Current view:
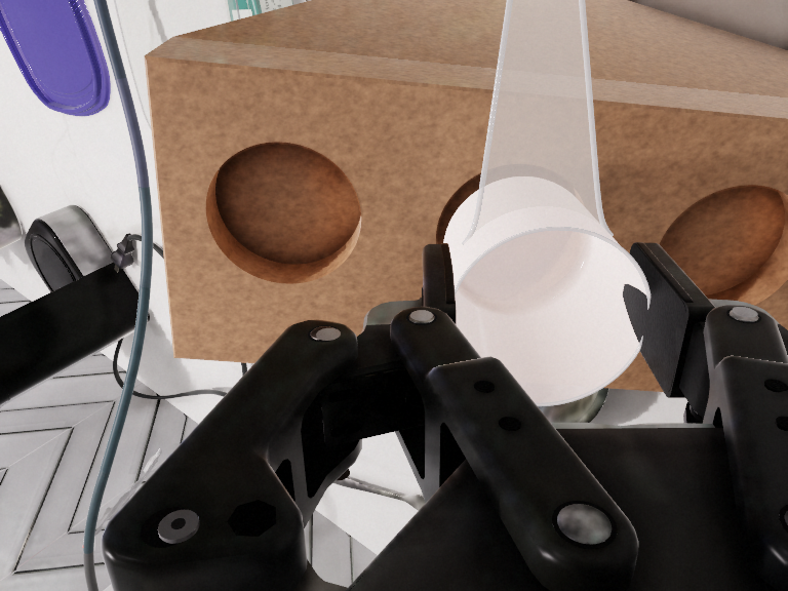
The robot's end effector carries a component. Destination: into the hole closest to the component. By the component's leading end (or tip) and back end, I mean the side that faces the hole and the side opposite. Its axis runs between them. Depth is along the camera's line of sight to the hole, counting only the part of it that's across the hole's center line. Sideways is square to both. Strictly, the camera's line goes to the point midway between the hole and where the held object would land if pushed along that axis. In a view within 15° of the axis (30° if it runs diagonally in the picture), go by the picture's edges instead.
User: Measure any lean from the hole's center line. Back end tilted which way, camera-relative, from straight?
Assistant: Toward the camera.

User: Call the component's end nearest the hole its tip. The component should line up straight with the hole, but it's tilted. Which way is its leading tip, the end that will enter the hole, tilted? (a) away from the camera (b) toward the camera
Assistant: a
